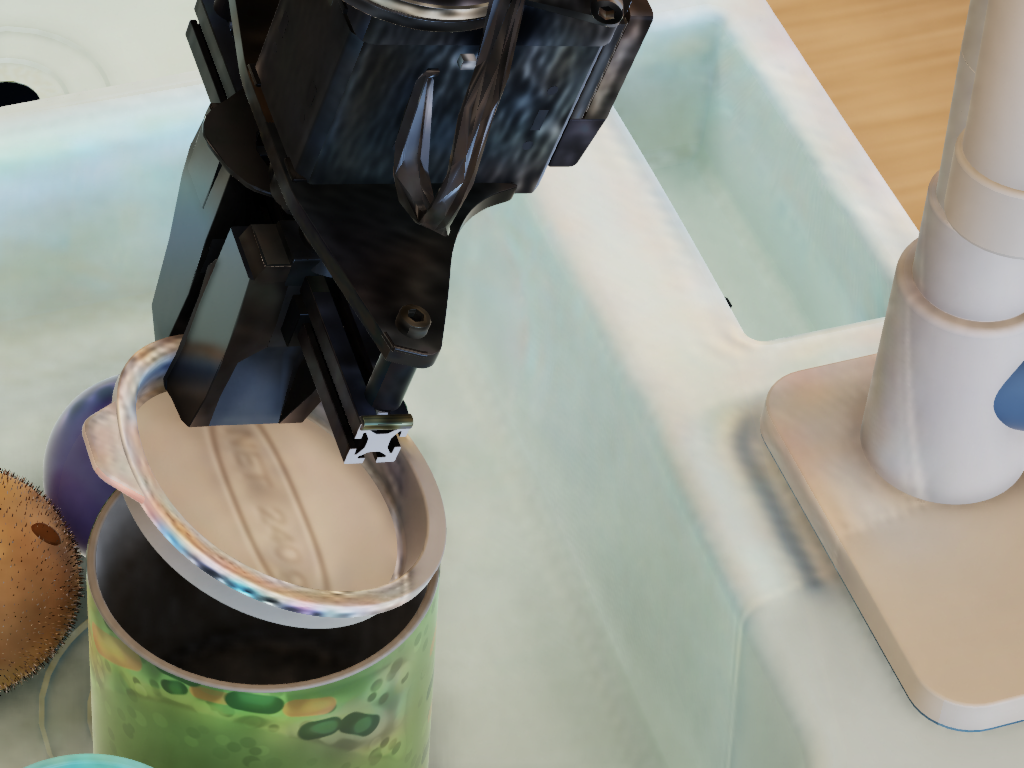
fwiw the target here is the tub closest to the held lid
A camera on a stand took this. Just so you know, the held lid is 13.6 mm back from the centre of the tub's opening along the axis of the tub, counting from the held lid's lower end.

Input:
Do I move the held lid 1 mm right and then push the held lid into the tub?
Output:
Not yet. Tilt the held lid's upper end 24 degrees left and 4 degrees closer to the camera, pivoting on its lower end. Then make that move, and guide it straight in.

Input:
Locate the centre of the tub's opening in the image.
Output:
(264, 557)

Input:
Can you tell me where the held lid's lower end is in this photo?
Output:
(257, 504)

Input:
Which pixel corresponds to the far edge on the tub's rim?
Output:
(266, 436)

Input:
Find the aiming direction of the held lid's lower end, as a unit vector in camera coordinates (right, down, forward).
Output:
[-0.45, 0.69, 0.57]

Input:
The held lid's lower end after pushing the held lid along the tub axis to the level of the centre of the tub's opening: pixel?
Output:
(256, 556)

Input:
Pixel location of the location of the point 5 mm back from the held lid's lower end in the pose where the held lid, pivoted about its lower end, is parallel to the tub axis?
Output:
(257, 484)
